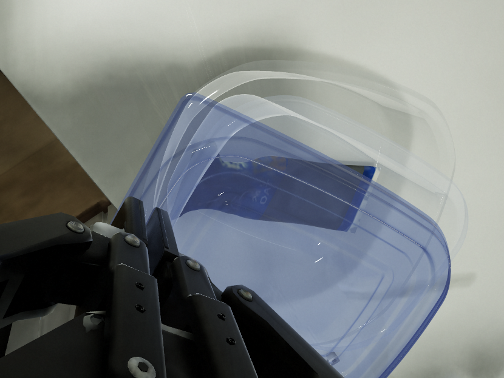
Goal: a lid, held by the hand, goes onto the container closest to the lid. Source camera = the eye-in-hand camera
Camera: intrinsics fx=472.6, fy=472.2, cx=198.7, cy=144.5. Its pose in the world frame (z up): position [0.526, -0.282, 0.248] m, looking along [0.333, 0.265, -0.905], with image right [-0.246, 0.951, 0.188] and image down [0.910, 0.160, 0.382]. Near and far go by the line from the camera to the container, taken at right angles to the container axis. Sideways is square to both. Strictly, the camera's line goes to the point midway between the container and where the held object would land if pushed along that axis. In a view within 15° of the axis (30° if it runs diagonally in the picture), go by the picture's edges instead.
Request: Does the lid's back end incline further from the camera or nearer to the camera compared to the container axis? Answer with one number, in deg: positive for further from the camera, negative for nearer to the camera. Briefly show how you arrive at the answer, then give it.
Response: If it were straight, the lid would be seen about 44° from end-on
It's seen about 38° from end-on
Its back end leans 44 - 38 = 6° nearer to the camera, so its leading end points further from the camera
=> -6
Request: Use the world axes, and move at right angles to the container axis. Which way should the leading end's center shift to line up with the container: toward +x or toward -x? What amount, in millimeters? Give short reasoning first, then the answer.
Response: Move to the right ≈ 25.8 mm, along [-0.71, 0.71, 0.00]
Move further from the camera ≈ 4.1 mm, along [0.71, 0.71, 0.00]
x: 25.8 × -0.71 + 4.1 × 0.71 = -15.4 mm
=> -x, 15.4 mm
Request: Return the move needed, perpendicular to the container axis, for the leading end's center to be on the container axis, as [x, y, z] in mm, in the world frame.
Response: [-15.4, 21.2, 0.0]
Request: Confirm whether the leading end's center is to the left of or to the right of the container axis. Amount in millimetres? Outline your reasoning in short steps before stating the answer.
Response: Leading end at [278, 282], container at [320, 244]
Gap along the axis ≈ 11.1 mm
Pushed straight on, it lands at [270, 267]
Its miss has a component of 54.0 px to the left
Scale that way ≈ 2.09 px/mm
Offset = 54.0 / 2.09 = 25.8 mm
=> Left, 25.8 mm
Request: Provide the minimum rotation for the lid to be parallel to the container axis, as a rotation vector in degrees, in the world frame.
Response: [-4, 4, 0]
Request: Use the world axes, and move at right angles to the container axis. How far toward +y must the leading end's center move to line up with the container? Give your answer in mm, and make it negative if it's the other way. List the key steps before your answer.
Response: Move to the right ≈ 25.8 mm, along [-0.71, 0.71, 0.00]
Move further from the camera ≈ 4.1 mm, along [0.71, 0.71, 0.00]
y: 25.8 × 0.71 + 4.1 × 0.71 = 21.2 mm
=> 21.2
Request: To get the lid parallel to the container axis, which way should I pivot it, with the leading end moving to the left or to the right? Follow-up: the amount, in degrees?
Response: Left, 1°
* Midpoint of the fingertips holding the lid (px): [136, 225]
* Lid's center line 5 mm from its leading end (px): [281, 288]
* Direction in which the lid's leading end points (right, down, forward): [-0.13, -0.31, 0.94]
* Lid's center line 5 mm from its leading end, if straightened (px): [282, 289]
